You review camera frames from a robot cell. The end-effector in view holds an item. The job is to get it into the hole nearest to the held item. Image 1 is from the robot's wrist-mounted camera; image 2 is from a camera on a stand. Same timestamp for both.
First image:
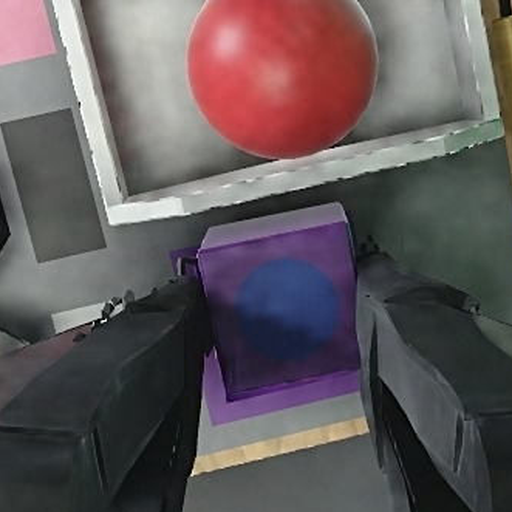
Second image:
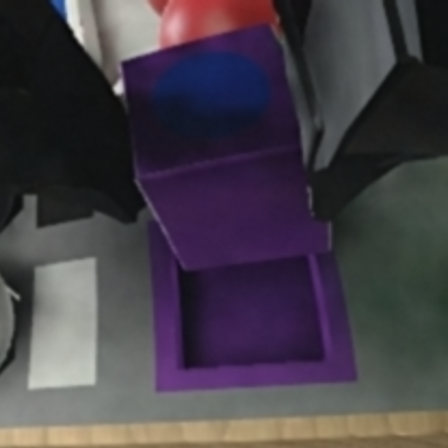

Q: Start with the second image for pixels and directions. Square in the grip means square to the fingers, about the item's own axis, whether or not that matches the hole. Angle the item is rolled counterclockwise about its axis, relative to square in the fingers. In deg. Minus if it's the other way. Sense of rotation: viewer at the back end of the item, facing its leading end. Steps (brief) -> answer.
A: Across its leading end, its midline runs from (177, 211) to (315, 188)
Square in the fingers, that would run from (177, 201) to (317, 198)
So it's rolled about 10° counterclockwise
Answer: 10
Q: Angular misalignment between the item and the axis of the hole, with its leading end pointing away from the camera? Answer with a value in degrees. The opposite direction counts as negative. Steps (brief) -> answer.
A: If it were straight, the item would be seen about 38° from end-on
It's seen about 36° from end-on
Its back end leans 38 - 36 = 2° closer to the camera, so its leading end points farther from the camera
Answer: 2
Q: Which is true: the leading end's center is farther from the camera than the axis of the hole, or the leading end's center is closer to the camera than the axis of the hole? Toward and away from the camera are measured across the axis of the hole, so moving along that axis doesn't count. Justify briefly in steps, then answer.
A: Leading end at (246, 198), hole at (246, 290)
Gap along the axis ≈ 11.7 mm
Pushed straight in, it lands at (251, 242)
Its miss has a component of 47.1 px farther from the camera
Scale that way ≈ 5.39 px/mm
Offset = 47.1 / 5.39 = 8.7 mm
Answer: farther
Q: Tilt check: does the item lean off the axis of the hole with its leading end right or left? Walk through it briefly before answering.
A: Leading end at (246, 198)
20 mm back along its center line: (214, 103)
If it were straight, that would be at (226, 98)
The difference has a component of 13.4 px left
At about 7.94 px/mm, that's 13.4 / 7.94 = 1.7 mm
Its back end leans asin(1.7 / 20) = 5° that way, so its leading end points right
Answer: right
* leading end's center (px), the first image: (286, 279)
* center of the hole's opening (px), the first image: (280, 319)
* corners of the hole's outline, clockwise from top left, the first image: (193, 265), (337, 235), (364, 372), (224, 403)
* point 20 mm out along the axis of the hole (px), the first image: (289, 344)
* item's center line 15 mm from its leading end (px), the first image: (287, 299)
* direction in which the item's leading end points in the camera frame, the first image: [-0.02, -0.22, 0.97]
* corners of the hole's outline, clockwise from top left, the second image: (167, 233), (307, 218), (333, 361), (173, 368)
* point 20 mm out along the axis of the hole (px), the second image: (236, 214)
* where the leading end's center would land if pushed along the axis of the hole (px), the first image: (281, 269)
